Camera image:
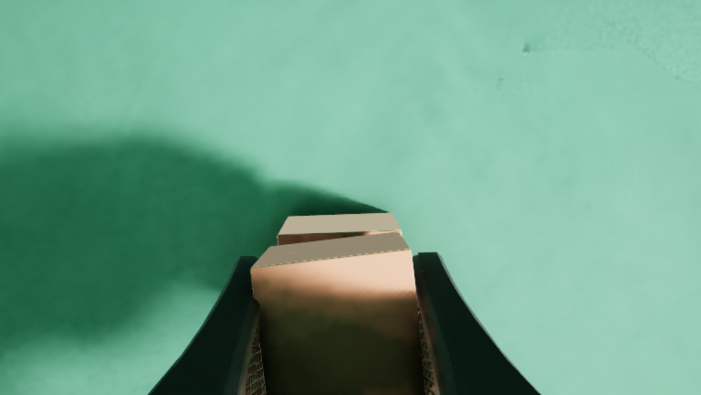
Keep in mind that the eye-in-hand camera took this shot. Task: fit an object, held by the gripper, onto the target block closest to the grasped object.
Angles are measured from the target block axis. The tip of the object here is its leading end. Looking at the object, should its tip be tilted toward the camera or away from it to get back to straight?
toward

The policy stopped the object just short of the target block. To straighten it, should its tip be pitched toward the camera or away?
Its tip should be pitched toward the camera.

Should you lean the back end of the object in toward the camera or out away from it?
away

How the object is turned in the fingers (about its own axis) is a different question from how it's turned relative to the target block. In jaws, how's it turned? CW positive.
-5°

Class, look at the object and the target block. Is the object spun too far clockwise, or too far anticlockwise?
anticlockwise

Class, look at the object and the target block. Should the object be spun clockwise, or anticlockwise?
clockwise
